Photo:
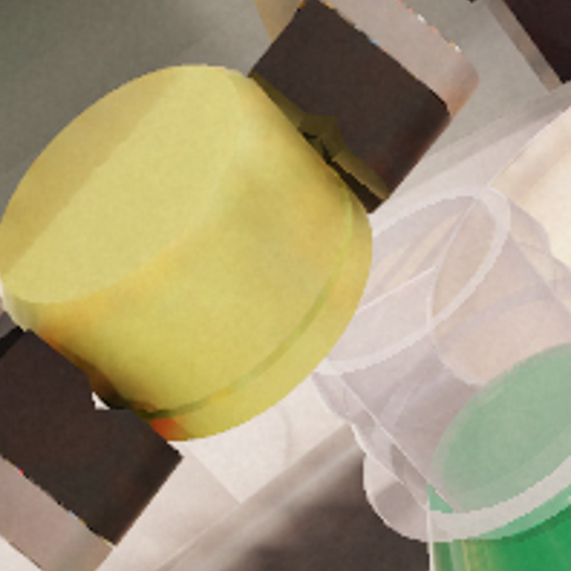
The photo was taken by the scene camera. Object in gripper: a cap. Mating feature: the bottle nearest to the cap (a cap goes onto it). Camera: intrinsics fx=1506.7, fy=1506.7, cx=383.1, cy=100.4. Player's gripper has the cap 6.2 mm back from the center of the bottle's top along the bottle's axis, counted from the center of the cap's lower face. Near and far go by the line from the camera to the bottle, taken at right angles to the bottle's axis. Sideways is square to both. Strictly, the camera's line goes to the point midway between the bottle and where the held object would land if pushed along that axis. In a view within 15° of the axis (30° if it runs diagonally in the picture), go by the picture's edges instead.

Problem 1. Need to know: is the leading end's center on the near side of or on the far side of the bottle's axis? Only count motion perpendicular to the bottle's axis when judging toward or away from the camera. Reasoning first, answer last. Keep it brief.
Leading end at [235, 300], bottle at [400, 275]
Gap along the axis ≈ 6.2 mm
Pushed straight on, it lands at [273, 344]
Its miss has a component of 31.1 px to the far side
Scale that way ≈ 4.39 px/mm
Offset = 31.1 / 4.39 = 7.1 mm
Final answer: Far side
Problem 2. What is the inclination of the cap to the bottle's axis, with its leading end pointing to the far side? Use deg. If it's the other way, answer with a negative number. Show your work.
If it were straight, the cap would be seen about 68° from end-on
It's seen about 53° from end-on
Its tail end leans 68 - 53 = 15° to the near side, so its leading end points to the far side
Final answer: 15
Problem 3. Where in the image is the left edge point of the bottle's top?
[297, 364]
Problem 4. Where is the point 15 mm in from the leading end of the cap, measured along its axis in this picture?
[144, 207]
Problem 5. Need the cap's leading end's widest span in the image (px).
323 px
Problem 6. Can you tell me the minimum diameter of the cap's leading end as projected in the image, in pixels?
193 px
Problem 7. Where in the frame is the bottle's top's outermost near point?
[447, 320]
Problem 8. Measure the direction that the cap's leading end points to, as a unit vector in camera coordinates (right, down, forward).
[0.50, 0.65, 0.58]
